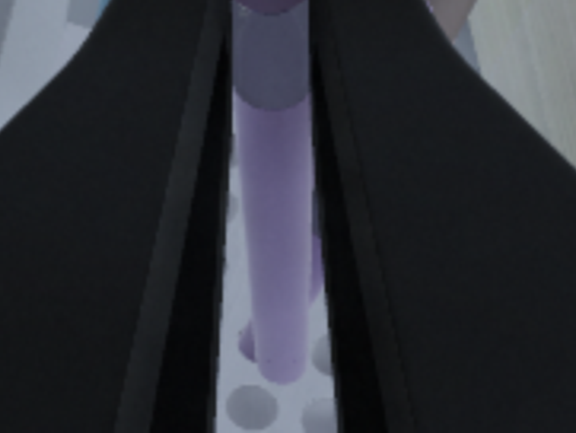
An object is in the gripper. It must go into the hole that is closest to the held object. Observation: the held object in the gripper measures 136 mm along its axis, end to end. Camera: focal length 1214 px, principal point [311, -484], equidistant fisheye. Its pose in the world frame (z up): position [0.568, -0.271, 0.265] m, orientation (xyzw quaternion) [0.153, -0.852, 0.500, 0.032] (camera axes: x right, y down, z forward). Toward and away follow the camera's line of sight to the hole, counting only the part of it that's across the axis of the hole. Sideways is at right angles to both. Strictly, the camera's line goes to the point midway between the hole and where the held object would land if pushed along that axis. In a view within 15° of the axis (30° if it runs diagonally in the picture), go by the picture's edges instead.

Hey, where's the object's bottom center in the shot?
[282, 364]
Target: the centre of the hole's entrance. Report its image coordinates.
[252, 407]
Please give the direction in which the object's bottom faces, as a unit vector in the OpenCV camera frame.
[-0.01, 0.85, 0.53]
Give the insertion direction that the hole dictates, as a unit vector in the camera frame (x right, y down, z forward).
[-0.21, 0.84, 0.50]
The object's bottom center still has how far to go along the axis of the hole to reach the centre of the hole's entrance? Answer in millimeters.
18 mm
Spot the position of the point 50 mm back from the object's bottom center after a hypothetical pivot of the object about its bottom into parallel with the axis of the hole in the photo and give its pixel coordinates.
[352, 250]
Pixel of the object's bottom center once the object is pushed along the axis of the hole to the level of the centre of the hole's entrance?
[263, 394]
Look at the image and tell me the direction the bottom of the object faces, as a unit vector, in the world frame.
[-0.19, -0.07, -0.98]
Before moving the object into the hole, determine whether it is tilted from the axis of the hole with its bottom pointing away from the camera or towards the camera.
Away
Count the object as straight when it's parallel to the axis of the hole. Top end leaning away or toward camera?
toward
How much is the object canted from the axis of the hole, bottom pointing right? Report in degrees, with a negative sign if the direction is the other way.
10
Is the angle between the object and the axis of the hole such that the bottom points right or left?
Right
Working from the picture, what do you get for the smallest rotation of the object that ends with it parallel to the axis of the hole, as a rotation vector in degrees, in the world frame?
[4, -11, 0]
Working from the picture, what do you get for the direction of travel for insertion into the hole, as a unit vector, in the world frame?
[0.00, 0.00, -1.00]
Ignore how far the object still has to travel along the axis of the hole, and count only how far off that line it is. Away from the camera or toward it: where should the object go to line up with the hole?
Toward it
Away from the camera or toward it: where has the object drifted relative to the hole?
Away from it
